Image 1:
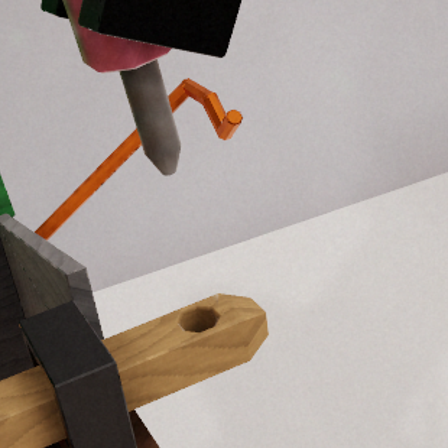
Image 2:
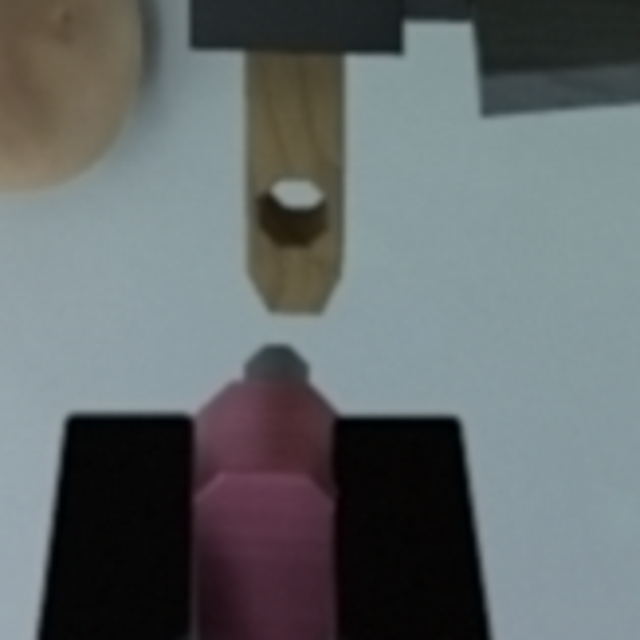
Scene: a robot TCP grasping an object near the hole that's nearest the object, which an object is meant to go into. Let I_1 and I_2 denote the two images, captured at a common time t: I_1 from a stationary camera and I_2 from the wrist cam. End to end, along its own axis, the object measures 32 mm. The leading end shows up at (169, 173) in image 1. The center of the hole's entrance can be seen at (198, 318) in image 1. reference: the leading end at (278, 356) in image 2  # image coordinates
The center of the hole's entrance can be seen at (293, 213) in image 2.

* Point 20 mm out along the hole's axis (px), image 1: (179, 214)
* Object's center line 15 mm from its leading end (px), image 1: (142, 79)
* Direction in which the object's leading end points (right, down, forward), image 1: [0.32, 0.81, 0.49]
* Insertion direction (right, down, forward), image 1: [0.23, 0.82, 0.52]
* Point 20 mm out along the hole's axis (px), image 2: (277, 316)
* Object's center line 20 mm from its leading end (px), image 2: (269, 477)
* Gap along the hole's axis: 2.7 cm
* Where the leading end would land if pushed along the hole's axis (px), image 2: (300, 211)
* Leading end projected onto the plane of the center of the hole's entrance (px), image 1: (195, 317)
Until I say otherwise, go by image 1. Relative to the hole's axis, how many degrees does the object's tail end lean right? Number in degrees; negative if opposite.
-6
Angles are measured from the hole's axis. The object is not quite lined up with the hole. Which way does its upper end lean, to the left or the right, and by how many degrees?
To the left, 6°
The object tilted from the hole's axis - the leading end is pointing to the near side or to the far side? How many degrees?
0°
